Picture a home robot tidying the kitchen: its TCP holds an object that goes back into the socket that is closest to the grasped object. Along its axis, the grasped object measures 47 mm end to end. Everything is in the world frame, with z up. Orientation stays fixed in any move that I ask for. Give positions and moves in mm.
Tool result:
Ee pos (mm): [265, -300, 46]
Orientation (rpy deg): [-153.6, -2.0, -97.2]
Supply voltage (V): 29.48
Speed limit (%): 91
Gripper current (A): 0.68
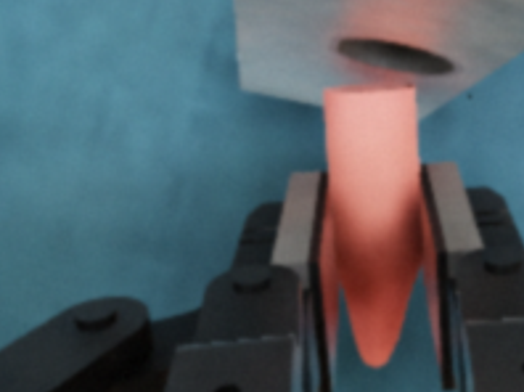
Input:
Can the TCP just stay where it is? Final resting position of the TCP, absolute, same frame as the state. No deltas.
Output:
[265, -300, 46]
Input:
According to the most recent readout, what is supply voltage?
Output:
29.48 V
